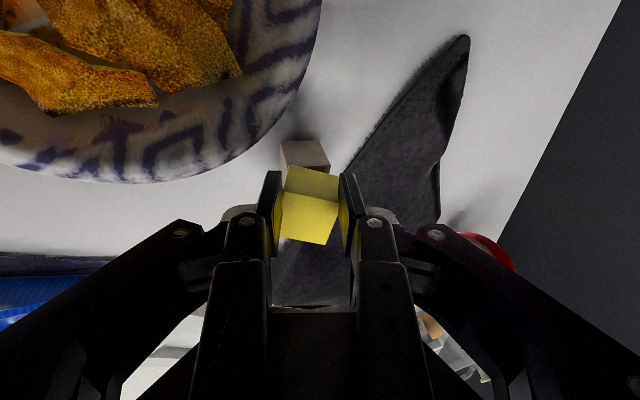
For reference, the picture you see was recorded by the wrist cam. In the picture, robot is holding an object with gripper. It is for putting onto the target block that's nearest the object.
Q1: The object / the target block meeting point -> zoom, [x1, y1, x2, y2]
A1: [240, 140, 340, 240]
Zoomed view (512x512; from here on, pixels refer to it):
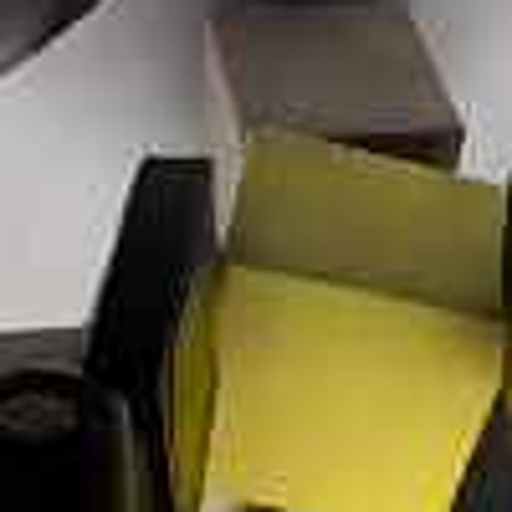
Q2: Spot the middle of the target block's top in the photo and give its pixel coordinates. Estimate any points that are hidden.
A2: (348, 209)
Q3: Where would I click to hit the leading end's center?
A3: (348, 261)
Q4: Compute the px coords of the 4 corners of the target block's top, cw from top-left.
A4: (242, 140), (470, 128), (439, 269), (230, 287)
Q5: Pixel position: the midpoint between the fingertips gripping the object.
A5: (361, 247)
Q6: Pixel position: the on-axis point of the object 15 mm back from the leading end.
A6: (348, 334)
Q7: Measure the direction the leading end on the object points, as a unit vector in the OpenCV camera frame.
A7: [-0.04, -0.55, 0.83]
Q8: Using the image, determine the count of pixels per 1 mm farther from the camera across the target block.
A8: 6.2
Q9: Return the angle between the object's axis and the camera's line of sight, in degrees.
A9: 31.5
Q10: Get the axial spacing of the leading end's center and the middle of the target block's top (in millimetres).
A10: 7.1
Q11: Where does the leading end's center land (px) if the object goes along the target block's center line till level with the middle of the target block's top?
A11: (333, 222)
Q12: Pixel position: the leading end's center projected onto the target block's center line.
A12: (363, 247)
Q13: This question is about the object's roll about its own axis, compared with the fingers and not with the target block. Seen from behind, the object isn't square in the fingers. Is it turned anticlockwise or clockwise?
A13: clockwise
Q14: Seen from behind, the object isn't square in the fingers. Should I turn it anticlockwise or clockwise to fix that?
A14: anticlockwise
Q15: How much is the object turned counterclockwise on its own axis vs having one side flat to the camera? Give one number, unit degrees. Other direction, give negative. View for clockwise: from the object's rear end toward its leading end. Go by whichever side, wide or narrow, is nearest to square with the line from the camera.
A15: -14.7
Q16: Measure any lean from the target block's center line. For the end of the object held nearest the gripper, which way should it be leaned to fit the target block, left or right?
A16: right
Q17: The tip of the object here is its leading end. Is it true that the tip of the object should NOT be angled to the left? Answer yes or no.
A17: no
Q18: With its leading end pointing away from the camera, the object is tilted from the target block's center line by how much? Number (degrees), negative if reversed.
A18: 14.7
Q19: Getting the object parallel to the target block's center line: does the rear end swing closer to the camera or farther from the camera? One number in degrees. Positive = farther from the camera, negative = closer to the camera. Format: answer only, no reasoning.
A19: 14.7
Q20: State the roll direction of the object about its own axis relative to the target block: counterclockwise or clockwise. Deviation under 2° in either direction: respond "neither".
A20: clockwise
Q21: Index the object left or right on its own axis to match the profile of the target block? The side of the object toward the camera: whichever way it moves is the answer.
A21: left
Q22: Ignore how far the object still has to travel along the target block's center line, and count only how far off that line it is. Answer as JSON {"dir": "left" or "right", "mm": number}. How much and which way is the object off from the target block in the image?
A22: {"dir": "left", "mm": 2.3}
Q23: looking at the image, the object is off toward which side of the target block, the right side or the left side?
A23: the left side
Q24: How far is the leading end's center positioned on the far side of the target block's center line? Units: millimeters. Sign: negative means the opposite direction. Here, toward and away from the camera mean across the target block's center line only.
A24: 1.1
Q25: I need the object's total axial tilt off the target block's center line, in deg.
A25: 18.2
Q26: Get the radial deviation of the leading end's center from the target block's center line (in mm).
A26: 2.5
